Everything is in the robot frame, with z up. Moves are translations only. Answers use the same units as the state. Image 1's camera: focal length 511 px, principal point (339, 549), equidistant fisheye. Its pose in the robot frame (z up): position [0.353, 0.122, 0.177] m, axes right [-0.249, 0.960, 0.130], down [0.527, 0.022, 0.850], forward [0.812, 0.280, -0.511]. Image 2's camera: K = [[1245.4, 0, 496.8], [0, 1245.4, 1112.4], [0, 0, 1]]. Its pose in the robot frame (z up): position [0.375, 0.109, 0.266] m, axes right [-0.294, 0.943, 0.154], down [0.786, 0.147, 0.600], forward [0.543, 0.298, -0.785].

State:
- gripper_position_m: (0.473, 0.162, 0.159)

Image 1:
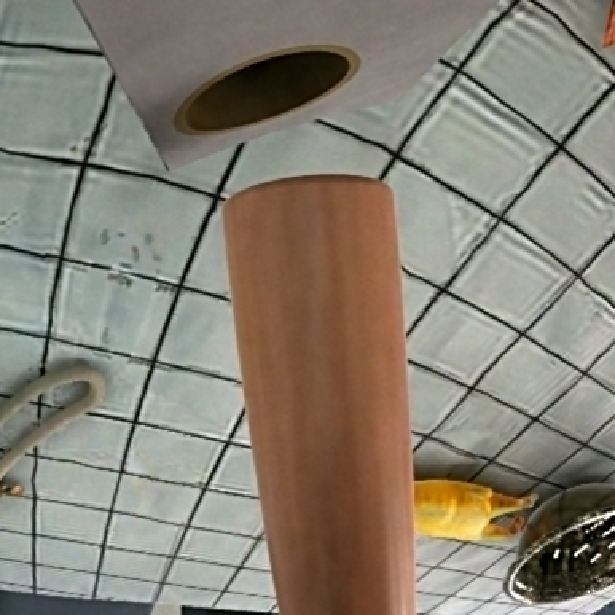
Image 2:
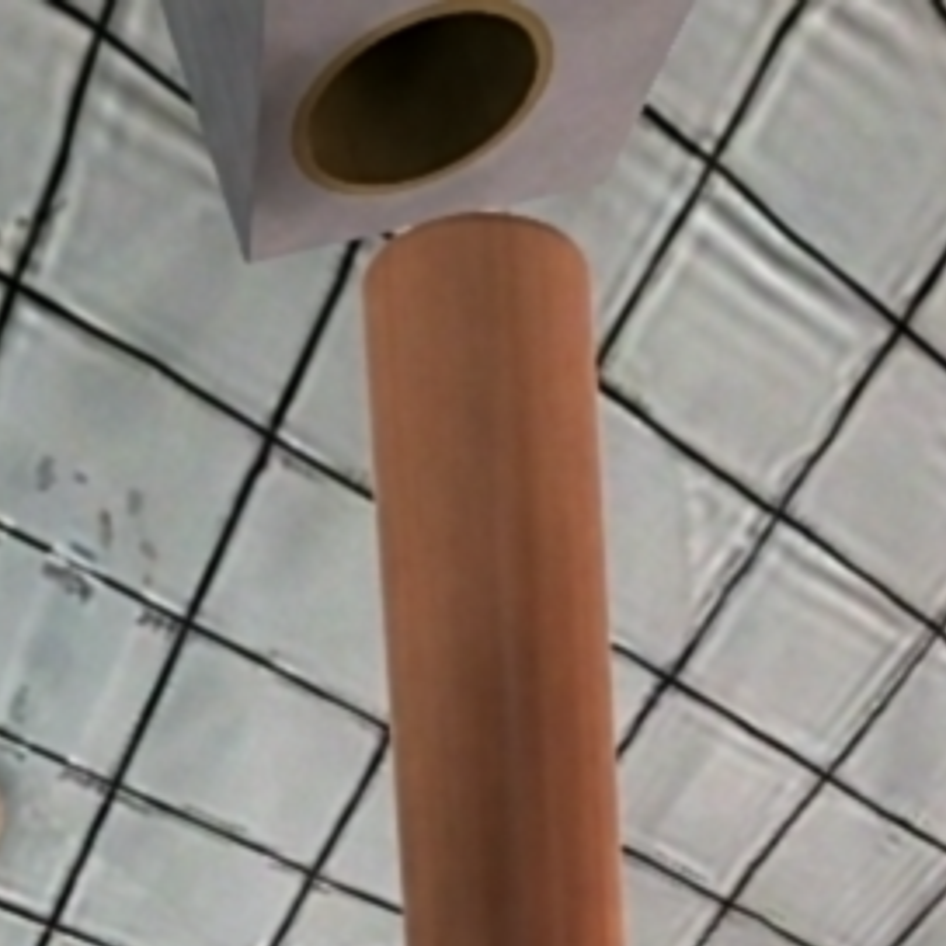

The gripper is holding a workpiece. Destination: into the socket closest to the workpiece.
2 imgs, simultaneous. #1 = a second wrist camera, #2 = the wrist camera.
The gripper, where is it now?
(0.473, 0.162, 0.159)
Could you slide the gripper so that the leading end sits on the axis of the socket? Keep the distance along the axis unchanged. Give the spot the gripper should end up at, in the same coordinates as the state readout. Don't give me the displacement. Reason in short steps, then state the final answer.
Now at (0.473, 0.162, 0.159)
Move by (0.001, 0.001, -0.003)
x: 0.473 + 0.001 = 0.474
y: 0.162 + 0.001 = 0.163
z: 0.159 - 0.003 = 0.156
So: (0.474, 0.163, 0.156)
